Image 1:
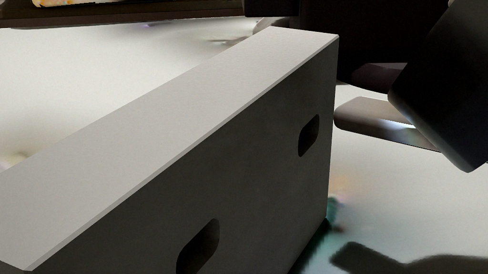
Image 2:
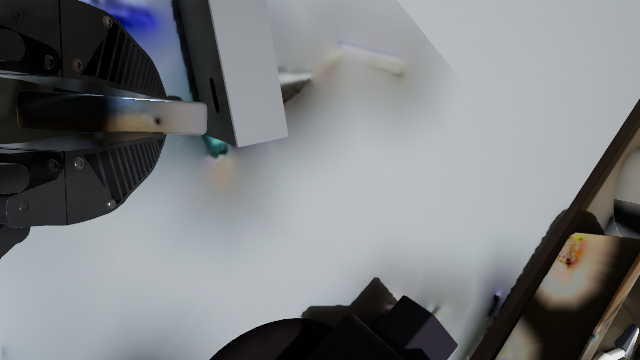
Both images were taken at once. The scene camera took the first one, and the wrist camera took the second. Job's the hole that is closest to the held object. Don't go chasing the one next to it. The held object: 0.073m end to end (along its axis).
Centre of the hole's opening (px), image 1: (309, 135)
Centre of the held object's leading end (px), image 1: (343, 110)
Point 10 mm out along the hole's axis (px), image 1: (340, 141)
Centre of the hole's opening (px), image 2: (214, 95)
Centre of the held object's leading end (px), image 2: (206, 119)
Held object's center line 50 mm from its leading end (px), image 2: (84, 113)
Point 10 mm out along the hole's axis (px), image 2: (193, 98)
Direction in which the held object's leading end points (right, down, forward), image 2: [0.86, -0.03, 0.51]
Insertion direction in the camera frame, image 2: [0.89, -0.23, 0.39]
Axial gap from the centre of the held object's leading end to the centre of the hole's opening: 0.71 cm
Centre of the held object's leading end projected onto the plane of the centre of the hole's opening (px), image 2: (221, 116)
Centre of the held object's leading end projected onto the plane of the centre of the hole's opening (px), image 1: (321, 106)
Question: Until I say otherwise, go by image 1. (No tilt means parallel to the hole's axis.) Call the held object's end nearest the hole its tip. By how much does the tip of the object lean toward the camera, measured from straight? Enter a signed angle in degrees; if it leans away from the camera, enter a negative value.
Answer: -14°
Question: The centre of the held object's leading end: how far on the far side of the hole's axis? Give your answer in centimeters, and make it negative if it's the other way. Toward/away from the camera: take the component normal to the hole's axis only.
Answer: 0.66
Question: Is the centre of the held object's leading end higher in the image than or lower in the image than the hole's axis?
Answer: Higher
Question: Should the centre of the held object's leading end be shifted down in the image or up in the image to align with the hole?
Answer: Down
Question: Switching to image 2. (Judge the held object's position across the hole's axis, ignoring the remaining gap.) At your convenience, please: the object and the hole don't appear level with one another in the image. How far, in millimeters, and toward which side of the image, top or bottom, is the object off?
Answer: Toward the bottom, 10.3 mm
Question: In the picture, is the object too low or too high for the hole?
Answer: It's too low in the picture.
